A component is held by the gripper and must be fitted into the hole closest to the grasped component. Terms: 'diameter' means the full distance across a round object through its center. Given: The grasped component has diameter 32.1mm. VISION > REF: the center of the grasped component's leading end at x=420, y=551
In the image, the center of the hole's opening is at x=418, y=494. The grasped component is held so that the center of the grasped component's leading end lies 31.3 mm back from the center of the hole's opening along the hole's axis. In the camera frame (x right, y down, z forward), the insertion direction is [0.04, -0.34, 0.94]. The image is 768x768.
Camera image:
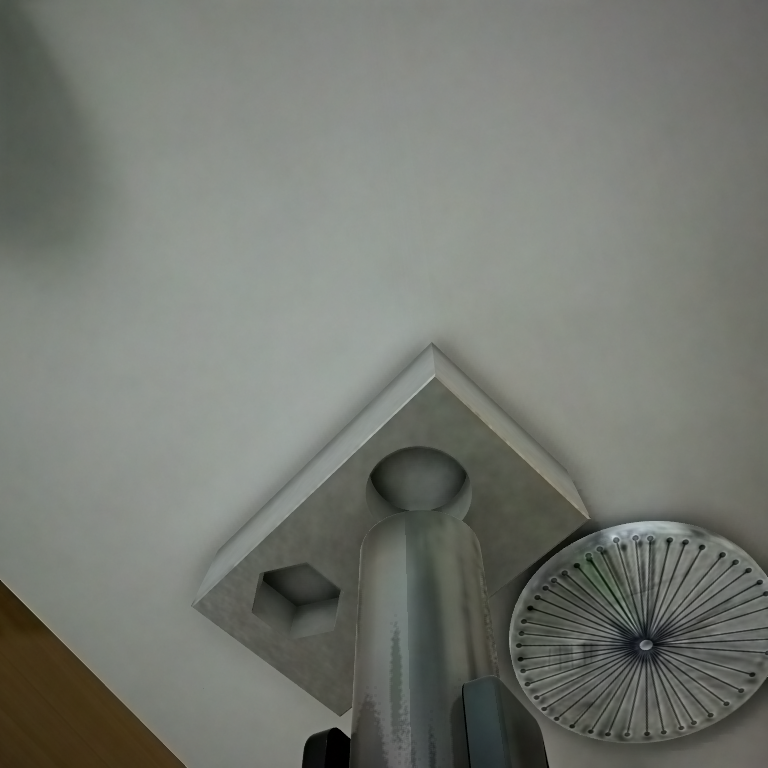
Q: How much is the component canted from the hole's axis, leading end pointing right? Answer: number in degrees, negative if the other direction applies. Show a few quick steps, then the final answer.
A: Leading end at x=420, y=551
50 mm back along its center line: x=429, y=741
If it were straight, that would be at x=423, y=702
The difference has a component of 5.4 px right
At about 5.03 px/mm, that's 5.4 / 5.03 = 1.1 mm
Its back end leans asin(1.1 / 50) = 1° that way, so its leading end points left
=> -1
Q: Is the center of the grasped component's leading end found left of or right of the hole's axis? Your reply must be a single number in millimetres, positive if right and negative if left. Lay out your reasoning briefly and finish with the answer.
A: Leading end at x=420, y=551, hole at x=418, y=494
Gap along the axis ≈ 31.3 mm
Pushed straight in, it lands at x=418, y=493
Its miss has a component of 0.2 px right
Scale that way ≈ 3.18 px/mm
Offset = 0.2 / 3.18 = 0.1 mm
=> 0.1
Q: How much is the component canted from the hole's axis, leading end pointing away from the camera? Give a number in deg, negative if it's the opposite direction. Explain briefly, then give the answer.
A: Leading end at x=420, y=551
50 mm back along its center line: x=429, y=741
If it were straight, that would be at x=423, y=702
The difference has a component of 44.5 px away from the camera
At about 3.82 px/mm, that's 44.5 / 3.82 = 11.6 mm
Its back end leans asin(11.6 / 50) = 13° that way, so its leading end points toward the camera
=> -13
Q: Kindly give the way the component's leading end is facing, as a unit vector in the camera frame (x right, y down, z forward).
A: [0.01, -0.55, 0.84]
